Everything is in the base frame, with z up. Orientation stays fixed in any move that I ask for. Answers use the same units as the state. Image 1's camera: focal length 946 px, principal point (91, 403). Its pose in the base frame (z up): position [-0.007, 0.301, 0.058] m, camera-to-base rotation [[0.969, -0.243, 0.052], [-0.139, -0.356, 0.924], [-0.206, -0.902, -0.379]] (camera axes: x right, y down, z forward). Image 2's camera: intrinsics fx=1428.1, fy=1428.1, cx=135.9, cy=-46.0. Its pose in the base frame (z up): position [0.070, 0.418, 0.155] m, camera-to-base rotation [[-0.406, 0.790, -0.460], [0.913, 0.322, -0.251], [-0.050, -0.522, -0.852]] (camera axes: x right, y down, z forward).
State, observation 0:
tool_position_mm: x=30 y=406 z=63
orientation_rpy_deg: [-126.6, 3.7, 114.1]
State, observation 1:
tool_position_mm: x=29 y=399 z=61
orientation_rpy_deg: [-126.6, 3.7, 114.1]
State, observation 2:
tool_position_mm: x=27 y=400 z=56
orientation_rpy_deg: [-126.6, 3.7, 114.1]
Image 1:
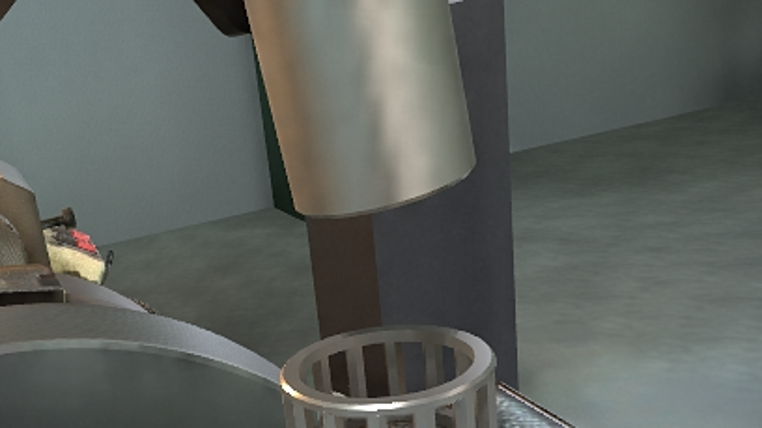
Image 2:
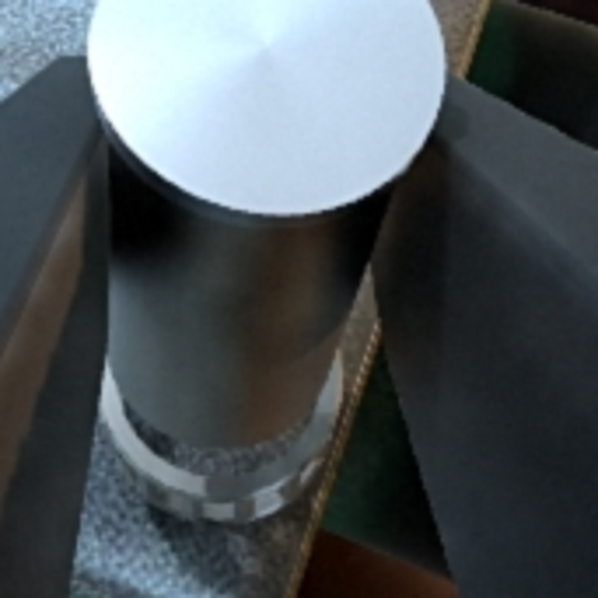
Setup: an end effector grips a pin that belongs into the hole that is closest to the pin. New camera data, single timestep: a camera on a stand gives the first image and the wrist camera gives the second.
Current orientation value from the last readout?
[-126.6, 3.7, 114.1]
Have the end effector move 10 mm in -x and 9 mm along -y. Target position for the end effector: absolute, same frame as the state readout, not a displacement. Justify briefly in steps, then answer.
Now at x=27 y=400 z=56
Move by x=-10 y=-9 z=0
x: 27 - 10 = 17
y: 400 - 9 = 391
z: 56 + 0 = 56
So: x=17 y=391 z=56
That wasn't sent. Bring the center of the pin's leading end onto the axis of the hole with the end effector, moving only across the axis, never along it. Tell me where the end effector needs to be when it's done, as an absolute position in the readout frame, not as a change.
x=25 y=399 z=56
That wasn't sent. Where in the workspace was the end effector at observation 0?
x=30 y=406 z=63
